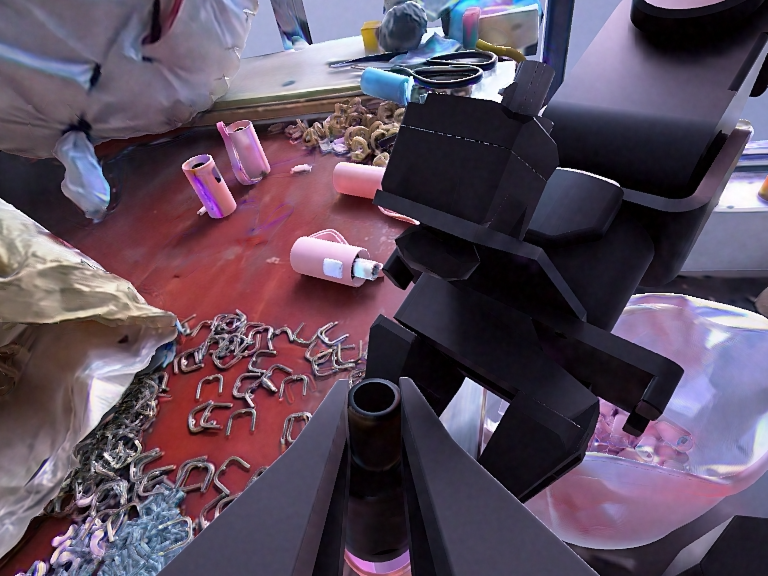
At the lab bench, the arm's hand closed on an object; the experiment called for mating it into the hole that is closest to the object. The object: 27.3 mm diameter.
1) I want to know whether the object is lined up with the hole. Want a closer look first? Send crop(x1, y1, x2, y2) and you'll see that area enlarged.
crop(250, 336, 490, 576)
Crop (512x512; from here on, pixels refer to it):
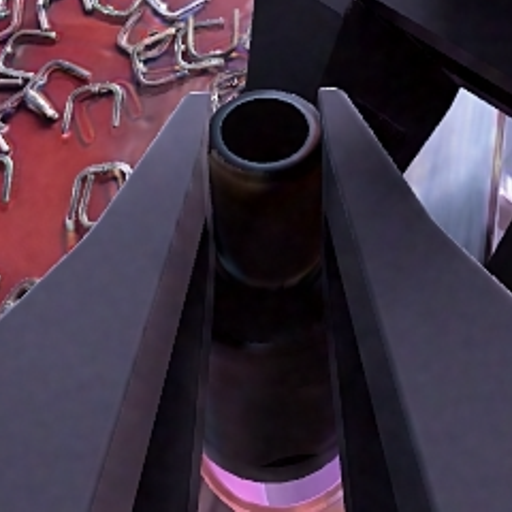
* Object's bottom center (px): (273, 385)
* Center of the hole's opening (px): (281, 395)
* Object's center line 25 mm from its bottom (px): (269, 278)
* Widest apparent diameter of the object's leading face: 187 px
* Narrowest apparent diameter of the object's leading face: 182 px
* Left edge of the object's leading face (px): (181, 381)
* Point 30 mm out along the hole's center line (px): (240, 329)
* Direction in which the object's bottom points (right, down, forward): [0.01, 0.86, 0.51]
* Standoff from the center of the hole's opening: 5.1 mm
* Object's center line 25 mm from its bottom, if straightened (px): (236, 329)
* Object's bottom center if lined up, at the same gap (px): (275, 385)
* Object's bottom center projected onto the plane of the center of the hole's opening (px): (279, 395)

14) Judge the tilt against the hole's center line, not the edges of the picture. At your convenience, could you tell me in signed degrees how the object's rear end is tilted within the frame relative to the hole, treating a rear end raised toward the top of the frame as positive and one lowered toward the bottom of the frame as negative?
+15°

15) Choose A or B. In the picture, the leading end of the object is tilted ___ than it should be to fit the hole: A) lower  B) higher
A

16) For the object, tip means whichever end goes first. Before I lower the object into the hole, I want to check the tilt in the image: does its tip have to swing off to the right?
Yes
